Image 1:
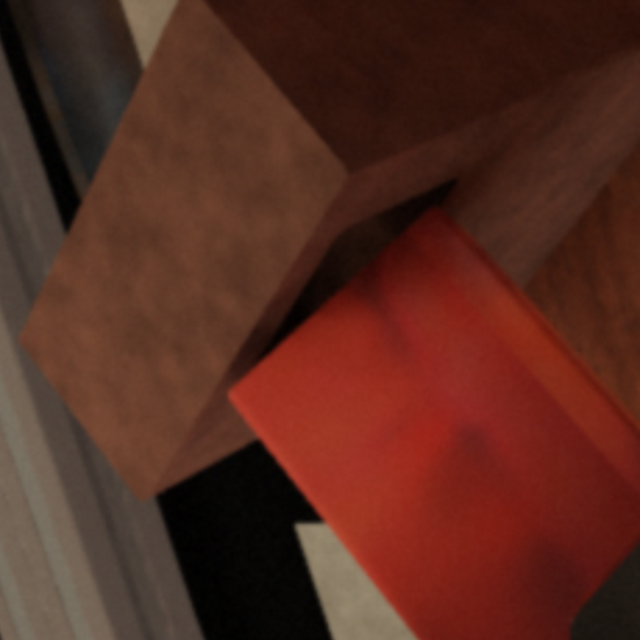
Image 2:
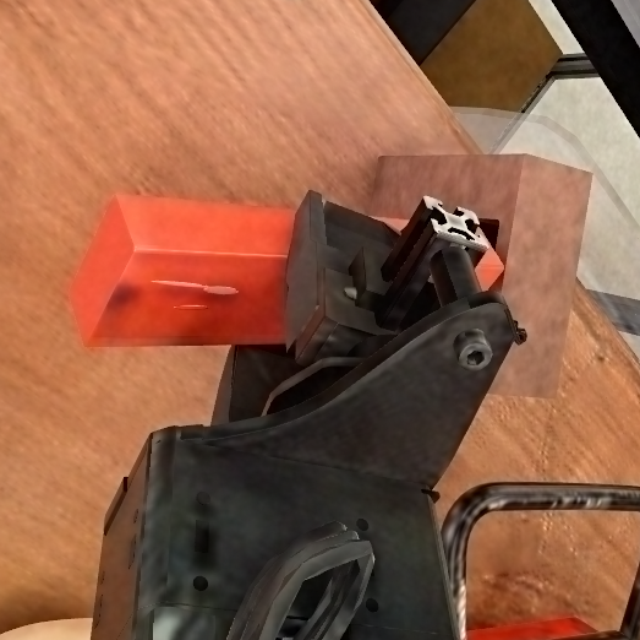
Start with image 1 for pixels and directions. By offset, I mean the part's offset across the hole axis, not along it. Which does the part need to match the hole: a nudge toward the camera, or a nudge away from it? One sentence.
It needs a nudge away from the camera.
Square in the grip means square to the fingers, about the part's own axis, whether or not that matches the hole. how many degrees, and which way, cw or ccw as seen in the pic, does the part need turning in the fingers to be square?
6° ccw
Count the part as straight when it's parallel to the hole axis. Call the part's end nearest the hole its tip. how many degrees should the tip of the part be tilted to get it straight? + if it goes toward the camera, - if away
+8°
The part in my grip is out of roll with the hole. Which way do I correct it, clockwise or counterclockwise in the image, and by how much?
Counterclockwise, by 42°.
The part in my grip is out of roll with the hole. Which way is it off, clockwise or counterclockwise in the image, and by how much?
Clockwise, by 42°.
